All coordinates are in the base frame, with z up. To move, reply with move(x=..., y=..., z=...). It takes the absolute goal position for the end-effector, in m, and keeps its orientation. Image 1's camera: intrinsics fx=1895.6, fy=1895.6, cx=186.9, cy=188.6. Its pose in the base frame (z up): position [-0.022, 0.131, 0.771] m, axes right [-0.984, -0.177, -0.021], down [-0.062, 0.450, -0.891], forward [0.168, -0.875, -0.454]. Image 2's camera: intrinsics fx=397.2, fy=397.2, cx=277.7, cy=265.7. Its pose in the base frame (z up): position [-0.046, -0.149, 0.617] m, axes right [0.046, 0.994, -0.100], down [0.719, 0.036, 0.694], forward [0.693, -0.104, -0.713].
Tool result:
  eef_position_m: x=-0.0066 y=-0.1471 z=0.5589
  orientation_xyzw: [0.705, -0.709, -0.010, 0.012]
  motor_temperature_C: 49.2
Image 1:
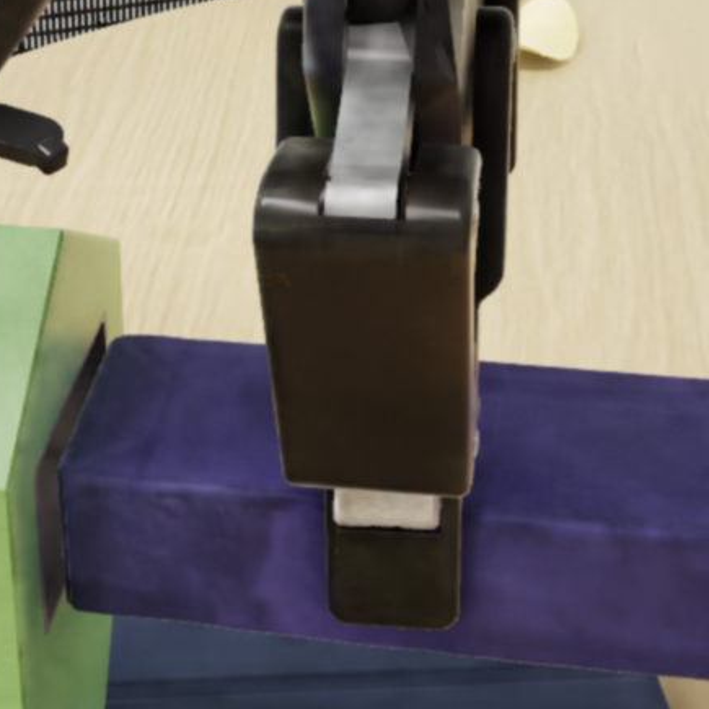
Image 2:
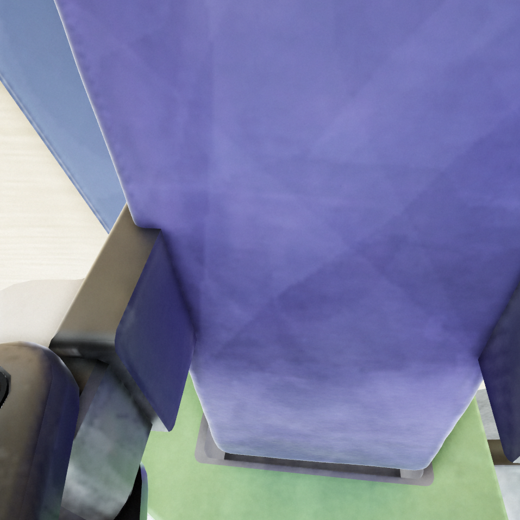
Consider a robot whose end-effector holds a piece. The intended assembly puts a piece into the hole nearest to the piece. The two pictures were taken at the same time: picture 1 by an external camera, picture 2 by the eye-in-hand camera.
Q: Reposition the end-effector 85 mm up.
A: move(x=-0.0066, y=-0.1471, z=0.6439)
